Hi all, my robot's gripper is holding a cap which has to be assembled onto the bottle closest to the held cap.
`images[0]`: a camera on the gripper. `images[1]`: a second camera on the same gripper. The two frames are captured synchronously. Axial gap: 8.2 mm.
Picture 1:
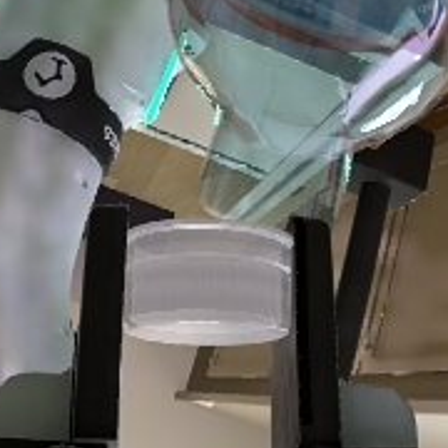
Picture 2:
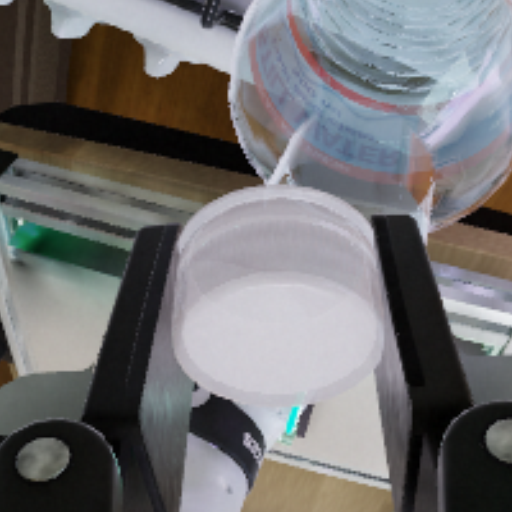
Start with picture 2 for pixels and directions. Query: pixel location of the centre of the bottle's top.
(342, 231)
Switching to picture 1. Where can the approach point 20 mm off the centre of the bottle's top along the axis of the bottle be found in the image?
(233, 324)
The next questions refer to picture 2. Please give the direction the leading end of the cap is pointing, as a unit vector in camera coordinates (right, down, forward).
[-0.05, -0.66, 0.75]
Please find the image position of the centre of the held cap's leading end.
(277, 266)
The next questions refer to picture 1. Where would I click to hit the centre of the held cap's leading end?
(207, 243)
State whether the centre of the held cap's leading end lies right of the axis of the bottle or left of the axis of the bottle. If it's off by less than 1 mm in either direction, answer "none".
Left
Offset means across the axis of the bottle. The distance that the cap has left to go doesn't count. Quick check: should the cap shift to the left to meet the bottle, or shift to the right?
It should shift to the right.
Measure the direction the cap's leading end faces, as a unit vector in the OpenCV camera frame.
[0.02, -0.95, 0.31]
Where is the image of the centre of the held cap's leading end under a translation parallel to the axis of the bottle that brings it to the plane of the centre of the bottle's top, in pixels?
(221, 198)
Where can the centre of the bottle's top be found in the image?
(265, 210)
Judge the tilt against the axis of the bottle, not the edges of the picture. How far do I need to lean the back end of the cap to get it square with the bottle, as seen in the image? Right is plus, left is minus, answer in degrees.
-15°
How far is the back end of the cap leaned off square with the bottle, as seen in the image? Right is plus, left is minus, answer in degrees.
15°
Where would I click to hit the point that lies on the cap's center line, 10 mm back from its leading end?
(206, 304)
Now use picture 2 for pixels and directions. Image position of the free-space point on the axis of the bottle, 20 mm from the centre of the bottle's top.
(313, 333)
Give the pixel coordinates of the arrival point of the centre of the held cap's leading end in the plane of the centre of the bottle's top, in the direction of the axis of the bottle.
(291, 228)
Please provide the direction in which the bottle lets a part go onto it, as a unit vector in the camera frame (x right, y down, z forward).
[0.22, -0.63, 0.75]
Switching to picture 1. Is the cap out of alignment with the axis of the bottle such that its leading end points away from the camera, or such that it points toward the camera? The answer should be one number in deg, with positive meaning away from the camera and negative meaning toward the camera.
-3
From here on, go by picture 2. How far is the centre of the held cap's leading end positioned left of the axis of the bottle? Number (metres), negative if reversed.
+0.007
